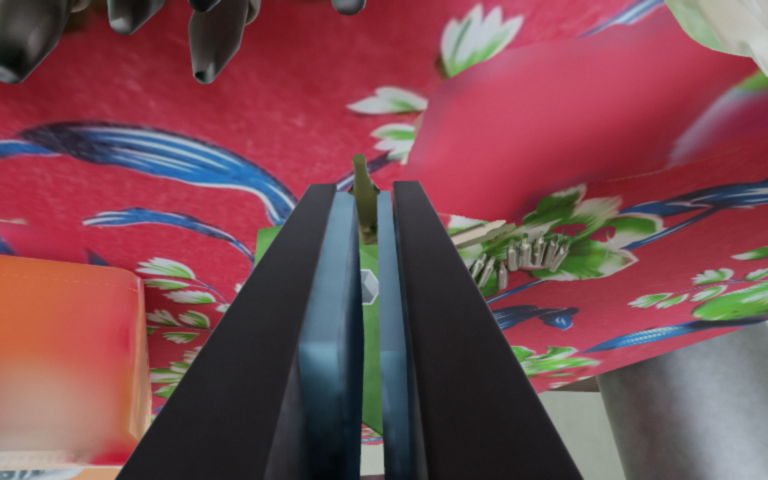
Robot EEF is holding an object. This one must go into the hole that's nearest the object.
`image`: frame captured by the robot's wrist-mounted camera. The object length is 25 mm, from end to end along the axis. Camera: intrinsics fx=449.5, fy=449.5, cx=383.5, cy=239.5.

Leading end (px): (371, 236)
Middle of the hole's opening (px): (358, 286)
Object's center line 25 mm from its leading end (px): (358, 157)
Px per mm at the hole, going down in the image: 4.0
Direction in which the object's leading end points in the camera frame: [0.04, 0.40, 0.91]

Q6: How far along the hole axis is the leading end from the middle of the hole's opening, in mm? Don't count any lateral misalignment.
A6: Can't tell exactly when looking along the axis: probably 28 to 41 mm. A side view would settle it.
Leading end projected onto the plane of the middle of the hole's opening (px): (358, 274)

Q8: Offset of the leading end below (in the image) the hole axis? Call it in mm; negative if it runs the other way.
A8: -3

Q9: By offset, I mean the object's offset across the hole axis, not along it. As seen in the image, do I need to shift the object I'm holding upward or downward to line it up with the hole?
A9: downward

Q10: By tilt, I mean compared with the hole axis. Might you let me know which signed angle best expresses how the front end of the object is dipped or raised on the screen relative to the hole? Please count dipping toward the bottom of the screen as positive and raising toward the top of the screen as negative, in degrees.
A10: +7°

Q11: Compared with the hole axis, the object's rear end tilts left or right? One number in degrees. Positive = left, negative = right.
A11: 9

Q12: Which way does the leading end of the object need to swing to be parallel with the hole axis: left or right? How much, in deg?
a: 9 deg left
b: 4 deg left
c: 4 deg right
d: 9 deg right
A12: a
